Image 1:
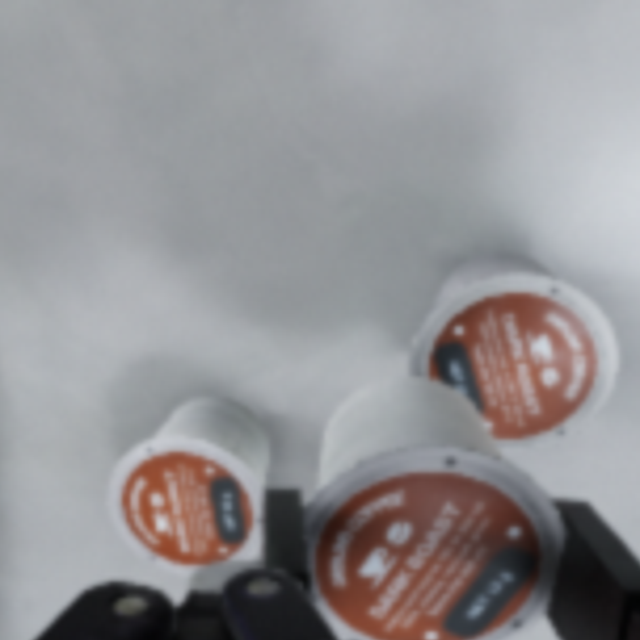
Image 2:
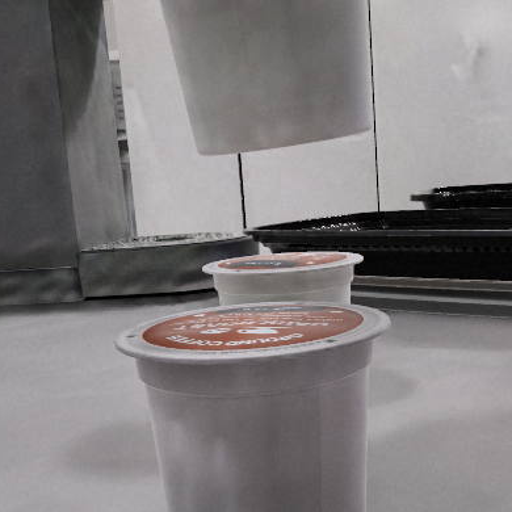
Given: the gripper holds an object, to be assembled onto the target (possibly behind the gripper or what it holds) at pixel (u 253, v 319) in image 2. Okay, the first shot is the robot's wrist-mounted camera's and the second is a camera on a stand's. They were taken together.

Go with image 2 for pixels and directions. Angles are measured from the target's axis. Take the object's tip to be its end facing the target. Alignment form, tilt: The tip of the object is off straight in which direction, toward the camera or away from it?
The tip is off straight by 4° away from the camera.
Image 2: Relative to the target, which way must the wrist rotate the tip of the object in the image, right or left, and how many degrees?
Left, 5 degrees
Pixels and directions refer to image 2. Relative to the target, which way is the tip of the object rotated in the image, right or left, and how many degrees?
Right, 5 degrees
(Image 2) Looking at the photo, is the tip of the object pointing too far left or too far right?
It's pointing too far right.
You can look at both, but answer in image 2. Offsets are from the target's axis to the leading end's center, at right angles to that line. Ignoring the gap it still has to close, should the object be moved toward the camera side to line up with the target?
Yes
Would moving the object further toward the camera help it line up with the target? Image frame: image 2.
Yes
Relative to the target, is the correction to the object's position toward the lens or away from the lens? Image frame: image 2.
Toward the lens
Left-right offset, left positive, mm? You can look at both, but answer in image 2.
-8.9 mm
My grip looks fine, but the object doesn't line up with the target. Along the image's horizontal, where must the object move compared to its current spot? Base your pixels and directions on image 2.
To the left of it.
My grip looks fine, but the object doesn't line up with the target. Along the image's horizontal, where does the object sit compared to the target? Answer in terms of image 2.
To the right of it.
